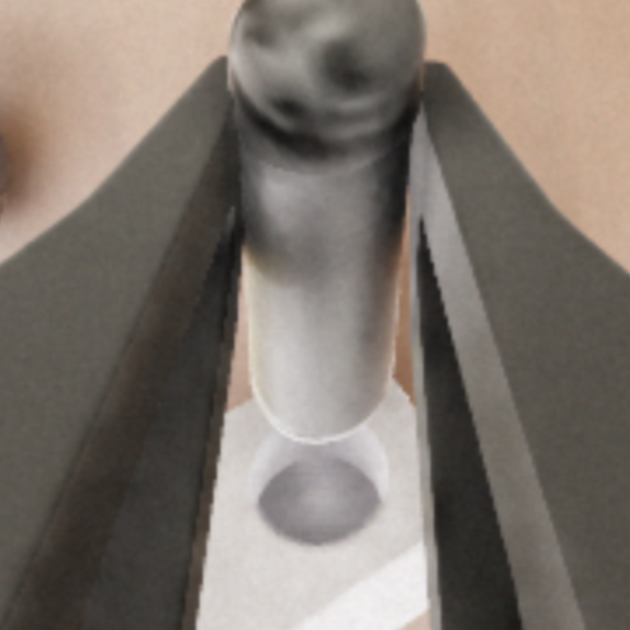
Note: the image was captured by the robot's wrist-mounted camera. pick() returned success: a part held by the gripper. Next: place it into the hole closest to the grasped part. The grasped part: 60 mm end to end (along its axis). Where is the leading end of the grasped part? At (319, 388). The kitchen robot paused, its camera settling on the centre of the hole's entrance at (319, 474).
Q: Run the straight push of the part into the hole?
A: Yes. It's lined up and straight, so guide it straight in.
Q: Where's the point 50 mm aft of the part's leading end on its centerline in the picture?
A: (321, 84)
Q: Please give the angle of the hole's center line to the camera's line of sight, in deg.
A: 28°
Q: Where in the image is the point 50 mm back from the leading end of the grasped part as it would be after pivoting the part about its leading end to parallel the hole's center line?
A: (327, 77)
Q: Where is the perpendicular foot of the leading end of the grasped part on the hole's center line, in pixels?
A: (321, 392)
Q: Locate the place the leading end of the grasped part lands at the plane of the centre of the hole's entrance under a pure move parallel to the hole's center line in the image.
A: (317, 470)
